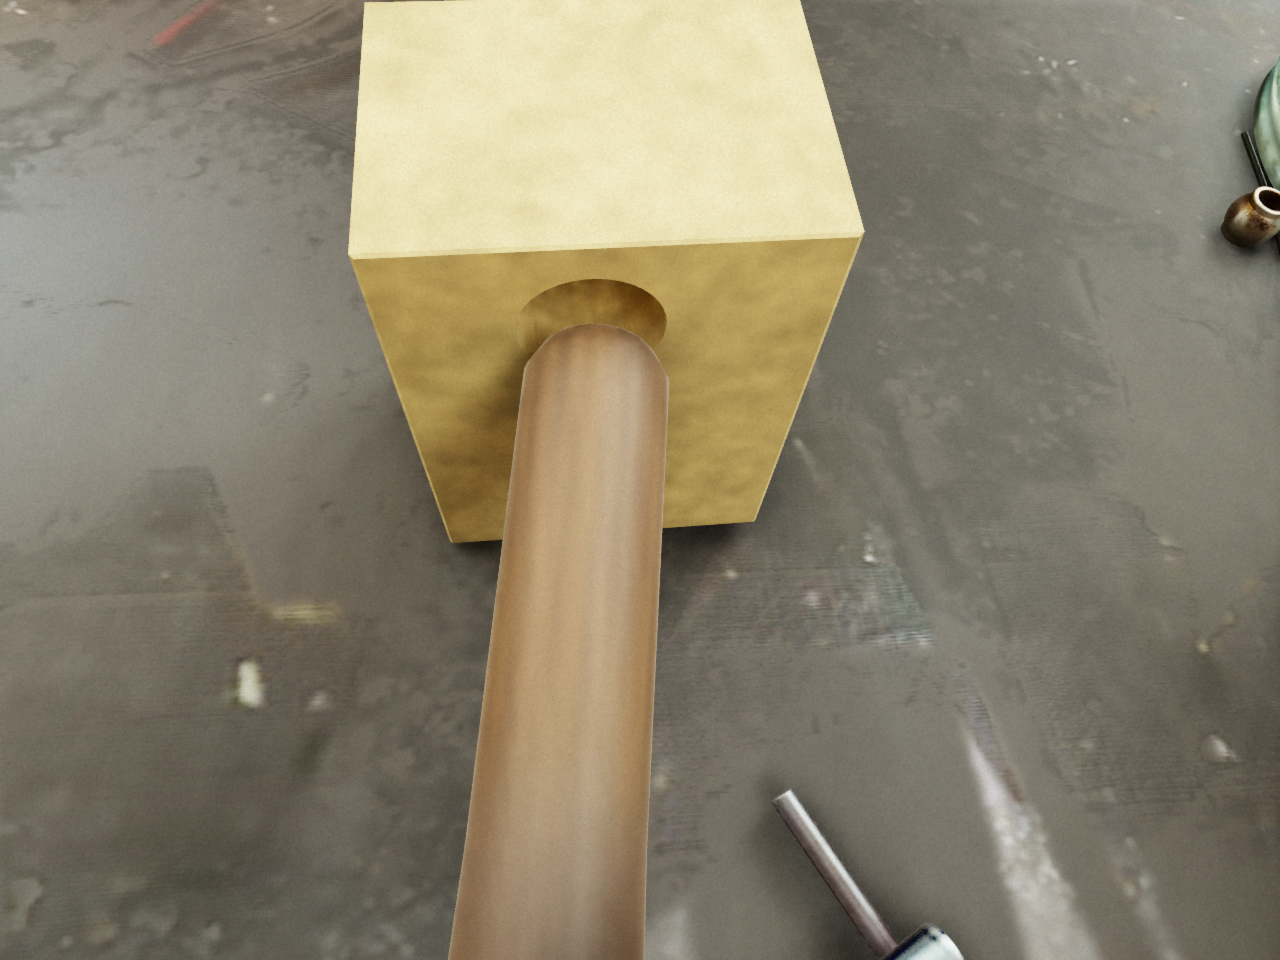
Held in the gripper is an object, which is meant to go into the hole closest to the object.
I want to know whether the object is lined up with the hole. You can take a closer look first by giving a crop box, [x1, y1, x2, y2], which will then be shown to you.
[310, 80, 970, 740]
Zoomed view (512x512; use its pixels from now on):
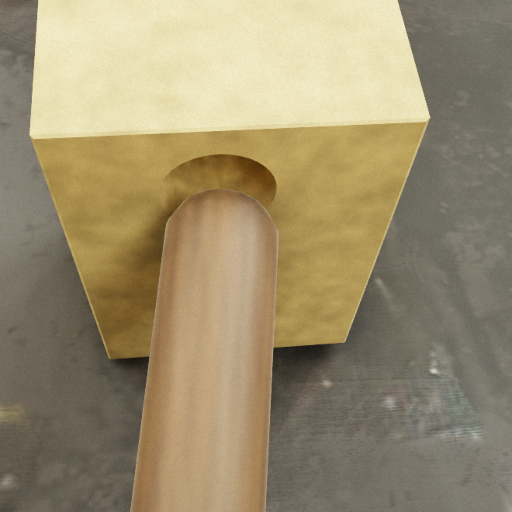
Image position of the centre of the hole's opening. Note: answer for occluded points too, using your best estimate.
[218, 193]
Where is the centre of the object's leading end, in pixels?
[224, 214]
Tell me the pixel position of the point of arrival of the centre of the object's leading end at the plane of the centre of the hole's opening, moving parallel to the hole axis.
[223, 205]
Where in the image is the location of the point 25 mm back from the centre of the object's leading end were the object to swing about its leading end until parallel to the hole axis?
[234, 327]
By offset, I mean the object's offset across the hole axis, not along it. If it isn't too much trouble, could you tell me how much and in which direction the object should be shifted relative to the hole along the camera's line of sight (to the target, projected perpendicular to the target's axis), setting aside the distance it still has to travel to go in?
4 mm toward the camera
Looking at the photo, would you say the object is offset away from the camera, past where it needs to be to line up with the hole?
Yes
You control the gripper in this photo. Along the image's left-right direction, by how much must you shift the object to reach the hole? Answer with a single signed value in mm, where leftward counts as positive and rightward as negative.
+1 mm
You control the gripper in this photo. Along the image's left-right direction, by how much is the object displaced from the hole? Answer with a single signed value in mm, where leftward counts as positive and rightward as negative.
-1 mm
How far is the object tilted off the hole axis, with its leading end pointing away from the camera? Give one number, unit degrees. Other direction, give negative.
1
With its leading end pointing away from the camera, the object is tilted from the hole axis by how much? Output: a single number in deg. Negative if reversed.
1
